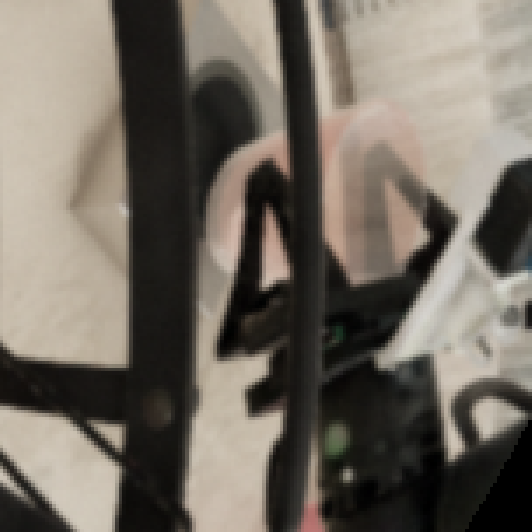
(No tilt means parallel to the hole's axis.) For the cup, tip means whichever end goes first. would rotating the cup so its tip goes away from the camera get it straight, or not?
no
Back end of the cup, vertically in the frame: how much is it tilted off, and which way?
3.1°, down
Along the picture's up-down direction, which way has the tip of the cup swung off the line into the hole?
Upward
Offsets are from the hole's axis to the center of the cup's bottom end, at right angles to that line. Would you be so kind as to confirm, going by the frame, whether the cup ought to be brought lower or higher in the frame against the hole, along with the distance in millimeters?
Higher, 31.1 mm
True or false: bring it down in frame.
False
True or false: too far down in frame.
True
